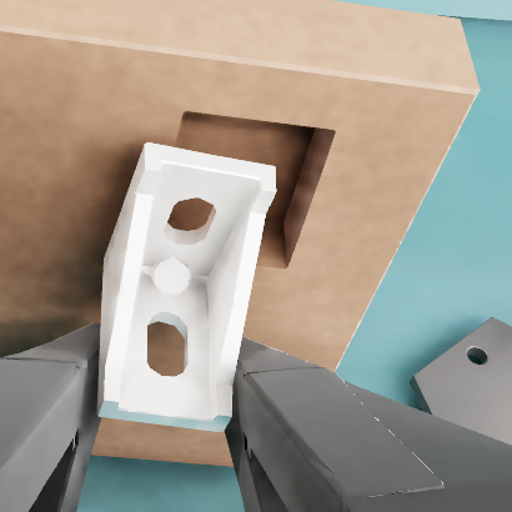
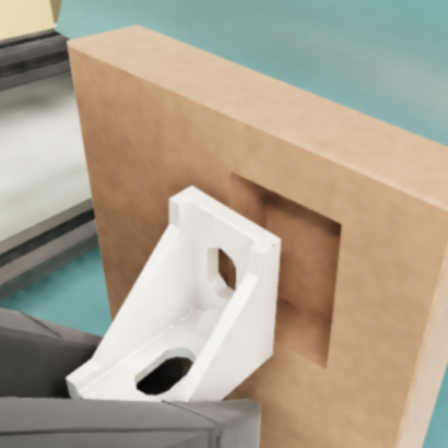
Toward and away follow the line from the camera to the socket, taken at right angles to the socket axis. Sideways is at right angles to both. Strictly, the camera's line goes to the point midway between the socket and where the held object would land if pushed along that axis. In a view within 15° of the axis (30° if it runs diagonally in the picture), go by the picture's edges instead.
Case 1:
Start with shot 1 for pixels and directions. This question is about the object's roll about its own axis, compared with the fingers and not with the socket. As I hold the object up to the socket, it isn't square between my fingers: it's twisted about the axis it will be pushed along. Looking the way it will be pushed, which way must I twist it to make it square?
Counterclockwise

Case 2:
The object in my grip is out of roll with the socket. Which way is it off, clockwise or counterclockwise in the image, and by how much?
Clockwise, by 4.6°.

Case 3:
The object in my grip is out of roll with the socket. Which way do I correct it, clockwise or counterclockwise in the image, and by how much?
Counterclockwise, by 4.6°.

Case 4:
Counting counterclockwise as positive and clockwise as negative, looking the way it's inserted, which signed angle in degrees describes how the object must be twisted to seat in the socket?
4.6°

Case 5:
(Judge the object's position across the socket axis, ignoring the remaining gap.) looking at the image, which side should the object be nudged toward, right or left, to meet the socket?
right

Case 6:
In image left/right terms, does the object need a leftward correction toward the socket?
No

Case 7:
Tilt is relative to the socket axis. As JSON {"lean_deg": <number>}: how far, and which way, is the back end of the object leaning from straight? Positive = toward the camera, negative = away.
{"lean_deg": -3.2}

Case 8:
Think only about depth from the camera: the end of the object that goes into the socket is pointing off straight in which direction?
Toward the camera
